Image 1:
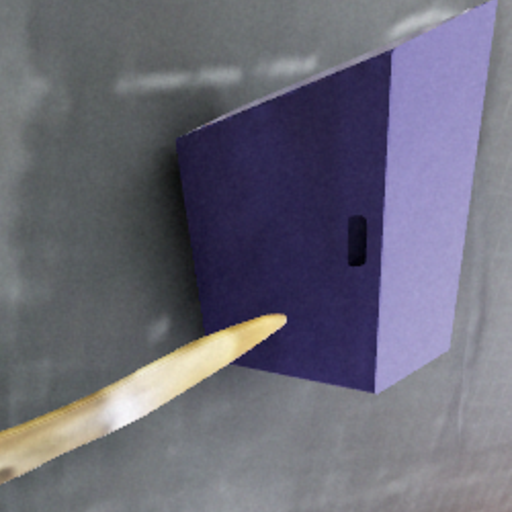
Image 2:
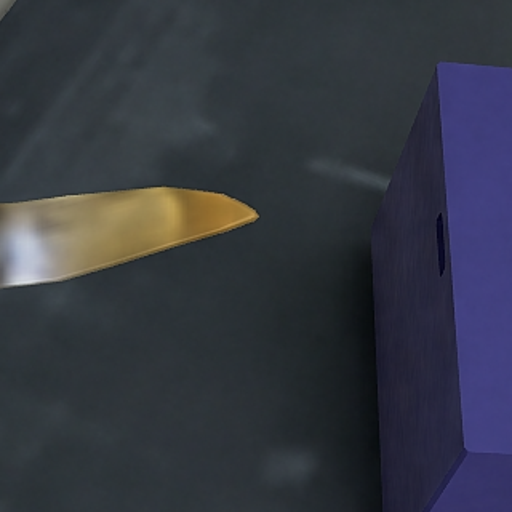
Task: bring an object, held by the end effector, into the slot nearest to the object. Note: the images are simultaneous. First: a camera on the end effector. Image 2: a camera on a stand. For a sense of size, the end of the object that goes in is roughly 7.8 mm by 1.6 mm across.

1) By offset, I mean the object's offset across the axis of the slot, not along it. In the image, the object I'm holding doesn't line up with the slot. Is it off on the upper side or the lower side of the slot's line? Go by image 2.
upper

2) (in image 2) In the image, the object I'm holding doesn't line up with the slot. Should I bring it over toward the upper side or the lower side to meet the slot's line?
lower

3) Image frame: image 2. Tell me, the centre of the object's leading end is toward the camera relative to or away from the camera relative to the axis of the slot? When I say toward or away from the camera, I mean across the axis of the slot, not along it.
Toward

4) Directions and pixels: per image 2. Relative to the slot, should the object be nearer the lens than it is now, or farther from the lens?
Farther

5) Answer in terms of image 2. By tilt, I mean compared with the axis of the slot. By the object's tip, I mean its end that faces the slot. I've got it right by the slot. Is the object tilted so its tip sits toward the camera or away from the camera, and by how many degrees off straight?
Tip toward the camera, 7°

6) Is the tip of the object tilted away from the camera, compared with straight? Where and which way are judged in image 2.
No

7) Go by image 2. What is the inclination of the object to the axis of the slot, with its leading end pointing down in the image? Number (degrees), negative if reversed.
-8

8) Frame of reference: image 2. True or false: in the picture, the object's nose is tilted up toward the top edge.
True

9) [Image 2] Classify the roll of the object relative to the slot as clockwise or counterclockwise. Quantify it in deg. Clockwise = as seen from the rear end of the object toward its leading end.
23 degrees clockwise
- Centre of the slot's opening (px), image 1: [357, 241]
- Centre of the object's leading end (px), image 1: [288, 316]
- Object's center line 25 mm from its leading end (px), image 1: [160, 383]
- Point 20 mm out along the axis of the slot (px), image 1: [278, 285]
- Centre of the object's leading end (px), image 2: [258, 213]
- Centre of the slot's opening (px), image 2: [440, 243]
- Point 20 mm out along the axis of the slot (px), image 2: [304, 233]
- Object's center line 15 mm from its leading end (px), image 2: [149, 220]
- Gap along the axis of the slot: 28 mm
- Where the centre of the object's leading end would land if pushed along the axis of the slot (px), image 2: [456, 228]
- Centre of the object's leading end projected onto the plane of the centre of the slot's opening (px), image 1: [404, 250]

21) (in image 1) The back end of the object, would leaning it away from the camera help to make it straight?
No
